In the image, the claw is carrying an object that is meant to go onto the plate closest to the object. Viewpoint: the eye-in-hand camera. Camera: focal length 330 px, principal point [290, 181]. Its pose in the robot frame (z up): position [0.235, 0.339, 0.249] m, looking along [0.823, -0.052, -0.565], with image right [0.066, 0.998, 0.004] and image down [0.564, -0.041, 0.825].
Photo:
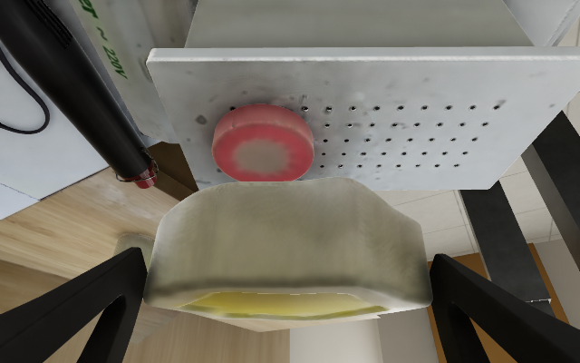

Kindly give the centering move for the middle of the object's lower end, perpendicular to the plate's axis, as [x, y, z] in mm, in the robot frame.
[2.9, 31.5, 0.0]

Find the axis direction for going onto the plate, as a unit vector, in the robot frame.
[0.00, 0.00, -1.00]

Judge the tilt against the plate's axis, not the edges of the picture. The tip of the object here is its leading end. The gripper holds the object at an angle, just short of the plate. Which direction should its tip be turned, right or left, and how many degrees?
Left, 2 degrees

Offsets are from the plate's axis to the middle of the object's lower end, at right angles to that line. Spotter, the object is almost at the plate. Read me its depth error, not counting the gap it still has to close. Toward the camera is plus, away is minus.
+5.1 mm

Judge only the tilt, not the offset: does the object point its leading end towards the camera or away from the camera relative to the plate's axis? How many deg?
6° towards

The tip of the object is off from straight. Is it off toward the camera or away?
toward
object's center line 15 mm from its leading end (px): [288, 267]

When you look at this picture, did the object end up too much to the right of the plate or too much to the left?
left

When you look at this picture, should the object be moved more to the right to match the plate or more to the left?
right
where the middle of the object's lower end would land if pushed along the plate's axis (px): [288, 139]

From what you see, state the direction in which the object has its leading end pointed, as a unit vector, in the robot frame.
[-0.11, 0.02, -0.99]

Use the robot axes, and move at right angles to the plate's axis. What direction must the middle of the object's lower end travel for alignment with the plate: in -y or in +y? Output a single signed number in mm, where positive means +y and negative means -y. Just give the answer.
31.5
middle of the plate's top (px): [356, 140]
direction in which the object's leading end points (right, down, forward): [0.01, -0.88, 0.47]
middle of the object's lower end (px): [288, 227]

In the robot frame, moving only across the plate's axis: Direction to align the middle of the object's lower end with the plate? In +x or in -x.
+x
